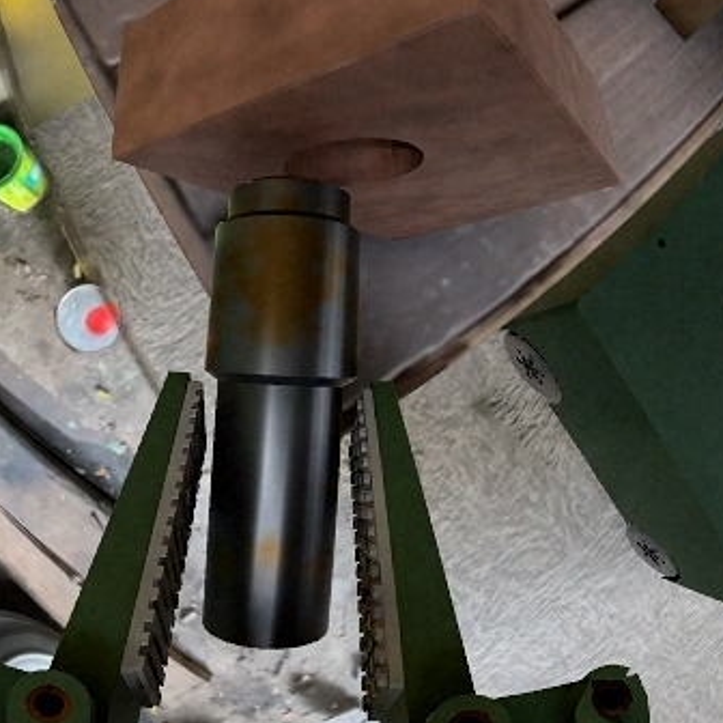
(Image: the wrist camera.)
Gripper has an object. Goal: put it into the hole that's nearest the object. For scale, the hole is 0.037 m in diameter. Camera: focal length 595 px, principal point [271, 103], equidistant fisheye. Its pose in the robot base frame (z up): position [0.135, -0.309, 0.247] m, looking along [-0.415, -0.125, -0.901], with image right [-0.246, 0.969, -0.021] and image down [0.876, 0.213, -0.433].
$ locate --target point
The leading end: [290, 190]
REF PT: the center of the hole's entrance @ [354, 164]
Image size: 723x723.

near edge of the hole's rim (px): [356, 138]
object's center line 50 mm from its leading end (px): [279, 401]
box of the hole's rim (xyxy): [283, 138, 424, 186]
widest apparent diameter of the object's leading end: 113 px
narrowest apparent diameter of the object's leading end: 35 px
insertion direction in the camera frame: [-0.03, -0.90, 0.43]
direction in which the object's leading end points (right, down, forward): [0.06, -0.90, 0.44]
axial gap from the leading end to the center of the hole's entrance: 9 mm
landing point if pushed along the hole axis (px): [289, 154]

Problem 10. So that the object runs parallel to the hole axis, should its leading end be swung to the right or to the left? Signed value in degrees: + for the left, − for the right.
5

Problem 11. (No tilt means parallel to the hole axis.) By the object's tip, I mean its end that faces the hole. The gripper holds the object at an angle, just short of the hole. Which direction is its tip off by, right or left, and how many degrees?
Right, 5 degrees

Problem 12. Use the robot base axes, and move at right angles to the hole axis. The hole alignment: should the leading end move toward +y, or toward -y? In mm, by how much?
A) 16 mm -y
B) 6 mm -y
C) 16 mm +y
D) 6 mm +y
C

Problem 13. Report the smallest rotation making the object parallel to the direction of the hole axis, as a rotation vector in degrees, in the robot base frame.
[0, 0, 5]

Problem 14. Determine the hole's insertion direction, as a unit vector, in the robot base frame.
[-0.96, -0.27, 0.00]

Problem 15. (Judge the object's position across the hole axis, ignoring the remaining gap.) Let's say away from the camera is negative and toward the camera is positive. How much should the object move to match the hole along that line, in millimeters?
-11 mm

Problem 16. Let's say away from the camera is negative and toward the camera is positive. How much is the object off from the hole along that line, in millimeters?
+11 mm

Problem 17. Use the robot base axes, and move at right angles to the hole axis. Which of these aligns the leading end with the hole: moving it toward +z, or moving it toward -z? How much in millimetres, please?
-z, 9 mm

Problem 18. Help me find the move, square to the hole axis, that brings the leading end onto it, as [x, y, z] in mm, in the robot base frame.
[-4.6, 16.5, -9.5]
